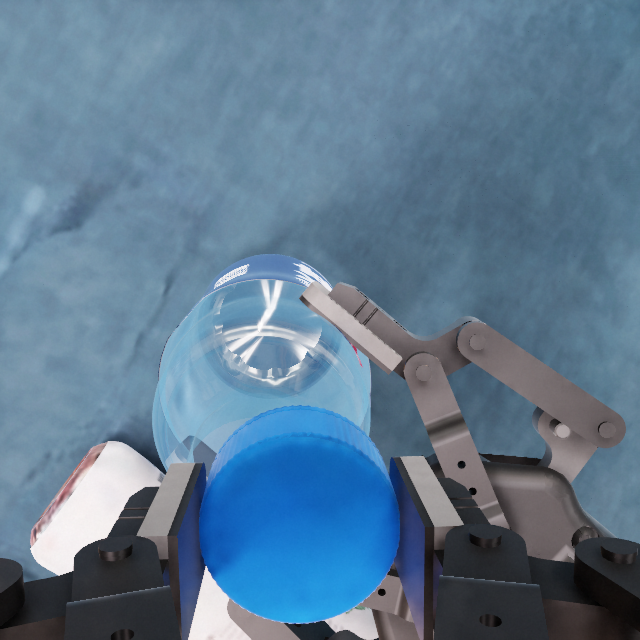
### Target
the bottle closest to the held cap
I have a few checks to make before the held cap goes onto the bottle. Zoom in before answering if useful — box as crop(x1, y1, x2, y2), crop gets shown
crop(60, 270, 420, 630)
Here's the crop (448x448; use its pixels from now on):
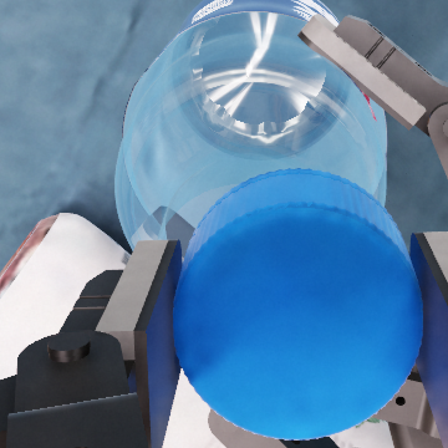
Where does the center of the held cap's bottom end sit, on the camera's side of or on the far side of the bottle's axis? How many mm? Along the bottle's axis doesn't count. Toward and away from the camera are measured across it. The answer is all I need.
1 mm to the camera's side
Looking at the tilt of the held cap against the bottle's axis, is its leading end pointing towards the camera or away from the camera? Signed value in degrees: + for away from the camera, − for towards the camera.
3
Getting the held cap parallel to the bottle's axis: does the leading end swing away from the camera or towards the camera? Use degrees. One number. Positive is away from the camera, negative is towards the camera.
-3
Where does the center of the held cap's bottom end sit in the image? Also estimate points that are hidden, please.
[296, 276]
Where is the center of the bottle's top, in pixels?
[244, 271]
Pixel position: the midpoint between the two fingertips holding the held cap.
[297, 303]
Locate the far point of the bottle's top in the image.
[243, 355]
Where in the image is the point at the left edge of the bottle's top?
[151, 271]
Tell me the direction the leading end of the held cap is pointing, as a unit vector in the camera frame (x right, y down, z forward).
[-0.05, -0.16, 0.99]
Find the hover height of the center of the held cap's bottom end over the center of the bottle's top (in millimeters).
4
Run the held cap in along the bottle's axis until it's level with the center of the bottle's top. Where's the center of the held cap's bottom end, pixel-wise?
[296, 267]
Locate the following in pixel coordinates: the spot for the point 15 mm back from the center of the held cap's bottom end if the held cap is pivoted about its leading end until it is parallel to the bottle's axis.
[299, 317]
